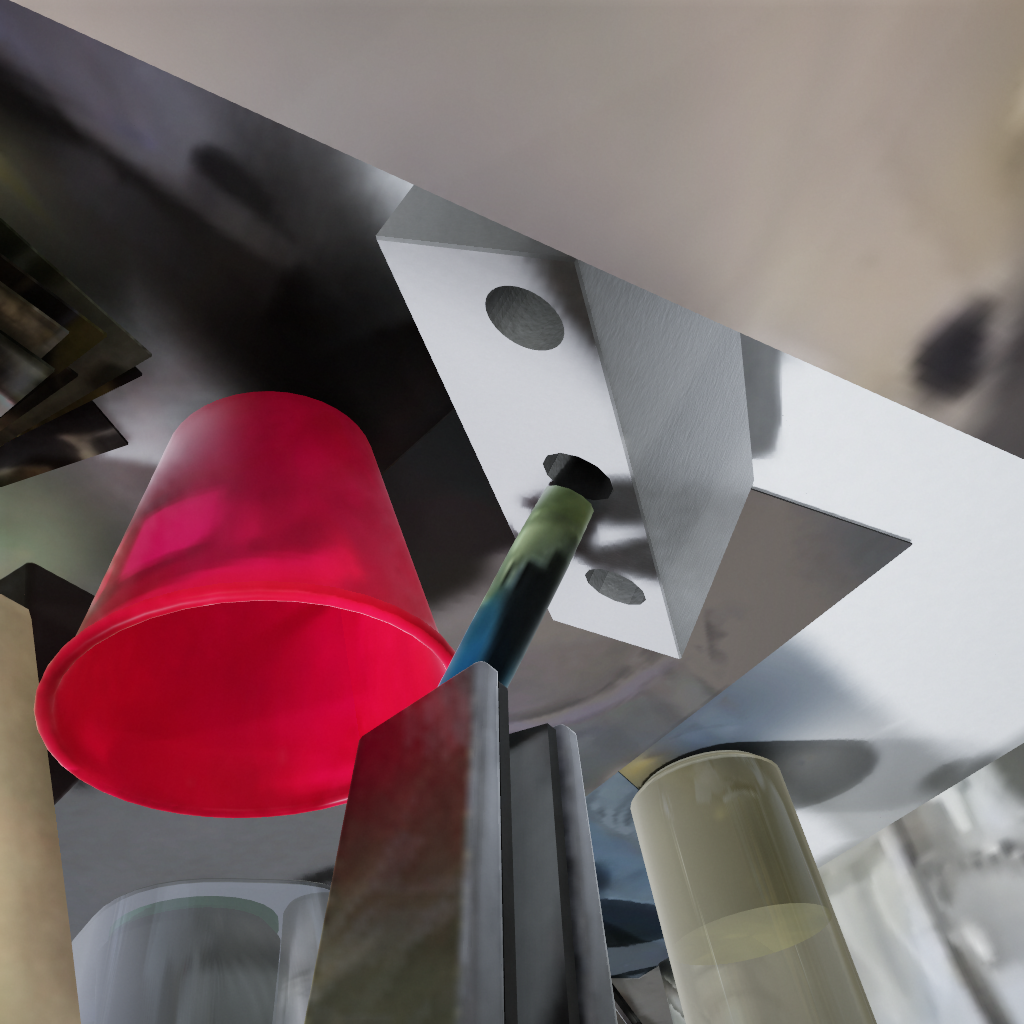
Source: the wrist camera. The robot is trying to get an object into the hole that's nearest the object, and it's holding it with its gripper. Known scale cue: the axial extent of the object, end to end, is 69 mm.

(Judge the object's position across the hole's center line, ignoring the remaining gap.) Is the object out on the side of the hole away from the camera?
Yes
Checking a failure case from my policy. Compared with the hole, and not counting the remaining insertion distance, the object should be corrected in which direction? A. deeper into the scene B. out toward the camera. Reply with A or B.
B
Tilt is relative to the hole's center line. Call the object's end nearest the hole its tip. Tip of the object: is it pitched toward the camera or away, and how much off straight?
Toward, 3°
